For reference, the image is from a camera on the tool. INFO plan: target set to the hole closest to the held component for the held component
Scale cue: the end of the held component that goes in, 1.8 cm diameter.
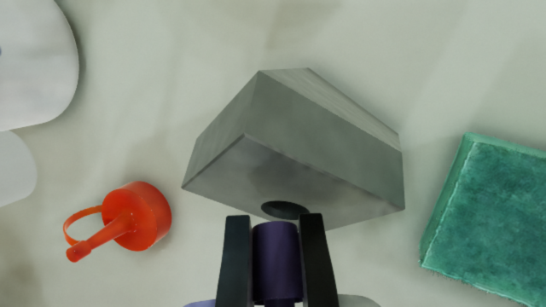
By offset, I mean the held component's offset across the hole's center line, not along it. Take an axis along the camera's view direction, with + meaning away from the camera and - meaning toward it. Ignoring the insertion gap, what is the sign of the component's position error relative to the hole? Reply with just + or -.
-
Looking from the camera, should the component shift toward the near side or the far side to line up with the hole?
Far side
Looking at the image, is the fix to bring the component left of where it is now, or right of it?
The fix is to bring it right.
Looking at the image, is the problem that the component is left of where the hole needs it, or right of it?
It's left of it.
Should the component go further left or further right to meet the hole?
right
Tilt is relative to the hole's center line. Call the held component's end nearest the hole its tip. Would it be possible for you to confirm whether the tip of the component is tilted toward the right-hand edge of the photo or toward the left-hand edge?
It is tilted toward the left-hand edge.
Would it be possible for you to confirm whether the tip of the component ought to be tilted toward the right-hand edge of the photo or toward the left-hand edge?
It ought to be tilted toward the right-hand edge.
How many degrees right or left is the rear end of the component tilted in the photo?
12° right.
